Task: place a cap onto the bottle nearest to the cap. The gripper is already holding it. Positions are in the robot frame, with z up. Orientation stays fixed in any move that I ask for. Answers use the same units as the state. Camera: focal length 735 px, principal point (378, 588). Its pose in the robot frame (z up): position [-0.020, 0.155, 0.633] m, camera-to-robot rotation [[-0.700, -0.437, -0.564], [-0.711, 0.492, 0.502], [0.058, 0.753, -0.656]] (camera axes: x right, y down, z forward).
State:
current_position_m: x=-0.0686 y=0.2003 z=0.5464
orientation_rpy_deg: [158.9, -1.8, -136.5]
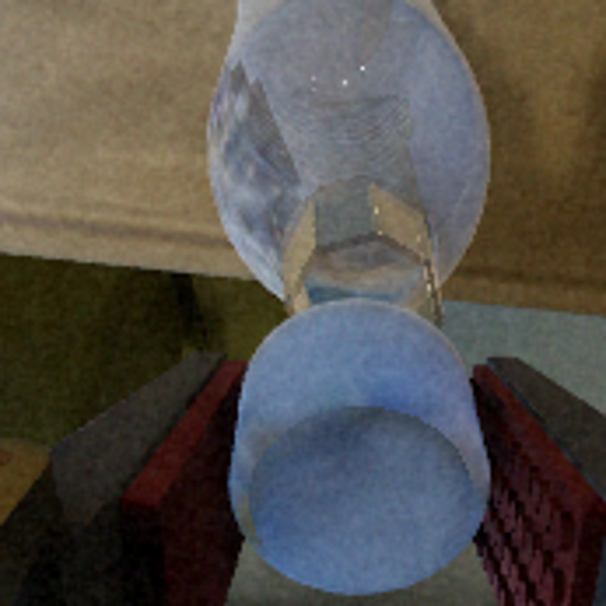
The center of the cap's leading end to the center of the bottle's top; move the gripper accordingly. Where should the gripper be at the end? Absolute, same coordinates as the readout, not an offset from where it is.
x=-0.0705 y=0.1986 z=0.5197

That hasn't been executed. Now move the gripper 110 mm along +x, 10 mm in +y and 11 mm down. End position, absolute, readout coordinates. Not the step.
x=0.0414 y=0.2103 z=0.5354
